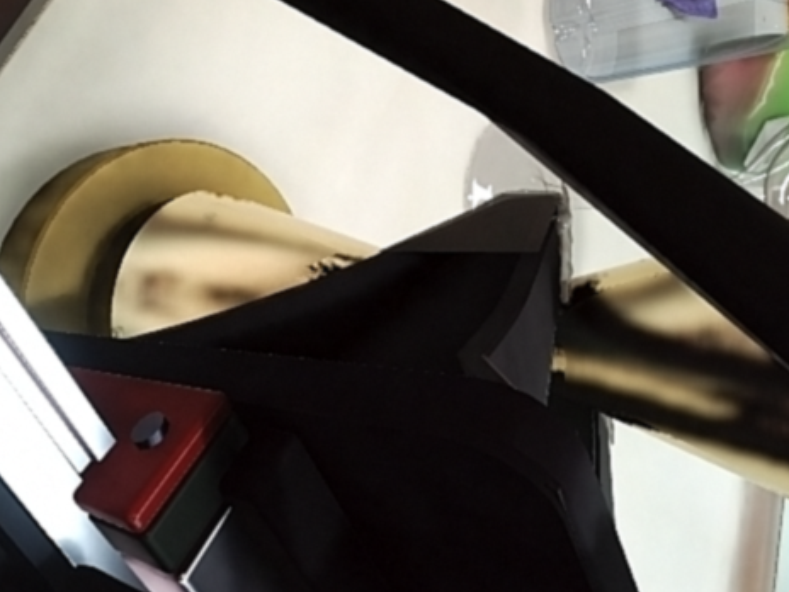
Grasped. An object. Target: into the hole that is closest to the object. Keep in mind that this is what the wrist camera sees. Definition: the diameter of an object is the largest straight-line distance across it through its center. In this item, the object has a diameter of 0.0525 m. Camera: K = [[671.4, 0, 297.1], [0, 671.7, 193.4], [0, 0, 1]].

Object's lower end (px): (214, 307)
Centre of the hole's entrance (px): (189, 305)
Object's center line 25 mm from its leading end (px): (296, 314)
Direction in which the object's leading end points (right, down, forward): [-0.74, 0.06, 0.67]
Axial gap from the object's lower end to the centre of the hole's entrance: 16.9 mm
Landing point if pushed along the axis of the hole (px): (174, 301)
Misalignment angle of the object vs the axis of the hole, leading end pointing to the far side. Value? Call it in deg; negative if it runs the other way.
-5
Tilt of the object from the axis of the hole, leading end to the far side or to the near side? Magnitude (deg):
Near side, 5°
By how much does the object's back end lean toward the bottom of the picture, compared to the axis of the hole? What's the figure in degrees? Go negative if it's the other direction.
-3
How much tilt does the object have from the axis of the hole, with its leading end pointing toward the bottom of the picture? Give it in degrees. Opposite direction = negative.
3
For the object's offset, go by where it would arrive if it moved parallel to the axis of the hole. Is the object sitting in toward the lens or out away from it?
in
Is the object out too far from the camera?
No
